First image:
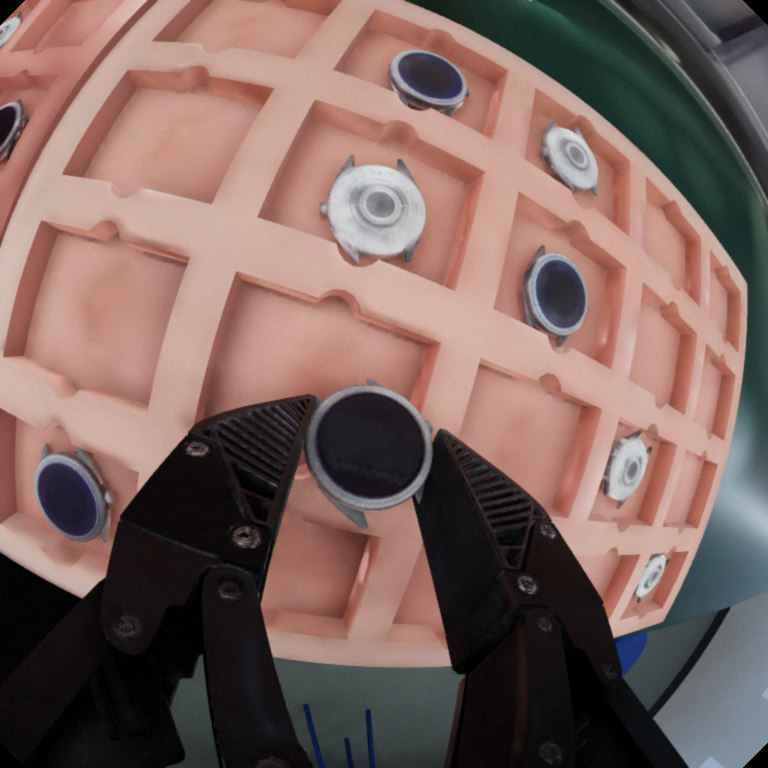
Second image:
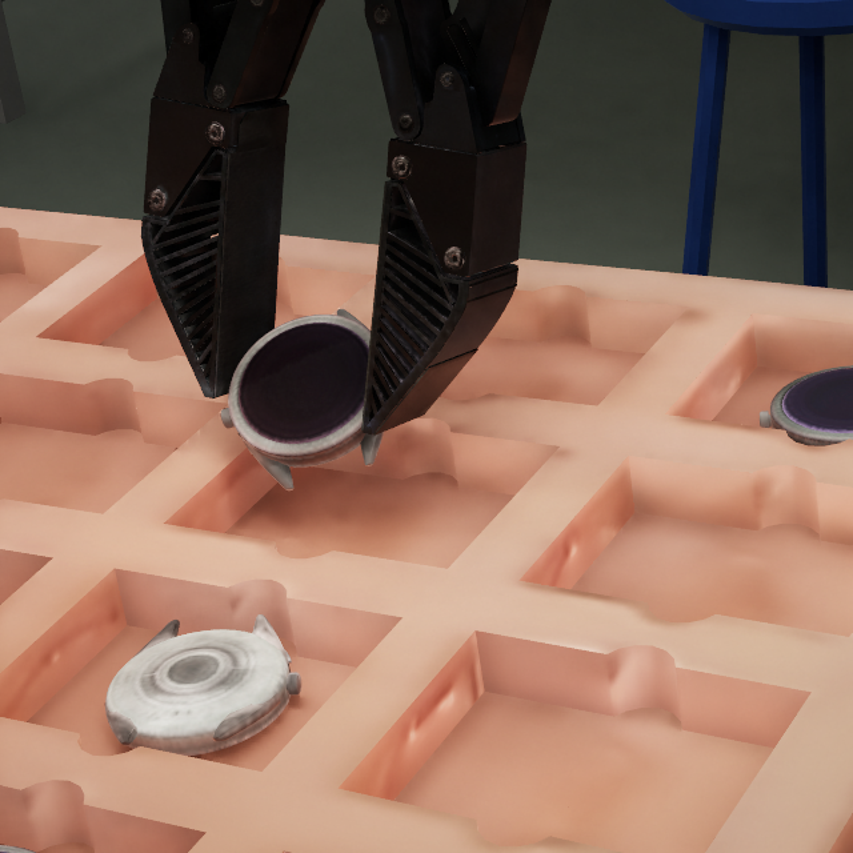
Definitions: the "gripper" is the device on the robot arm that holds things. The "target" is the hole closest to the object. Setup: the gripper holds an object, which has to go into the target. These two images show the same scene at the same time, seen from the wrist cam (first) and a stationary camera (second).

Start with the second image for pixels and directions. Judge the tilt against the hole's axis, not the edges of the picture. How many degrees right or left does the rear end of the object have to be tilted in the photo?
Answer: 12° right.
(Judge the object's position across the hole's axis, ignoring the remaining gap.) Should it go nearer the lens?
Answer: Yes
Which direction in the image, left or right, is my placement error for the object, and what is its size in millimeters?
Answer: Left, 7 mm
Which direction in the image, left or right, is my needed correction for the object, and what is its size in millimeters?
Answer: Right, 7 mm
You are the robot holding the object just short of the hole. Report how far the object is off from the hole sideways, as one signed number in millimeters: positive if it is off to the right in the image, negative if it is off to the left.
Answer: -7 mm
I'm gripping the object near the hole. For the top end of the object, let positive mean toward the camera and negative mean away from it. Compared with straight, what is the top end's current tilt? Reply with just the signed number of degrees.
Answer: 29
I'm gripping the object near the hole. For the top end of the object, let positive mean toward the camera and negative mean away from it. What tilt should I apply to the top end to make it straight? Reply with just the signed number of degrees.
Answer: -29
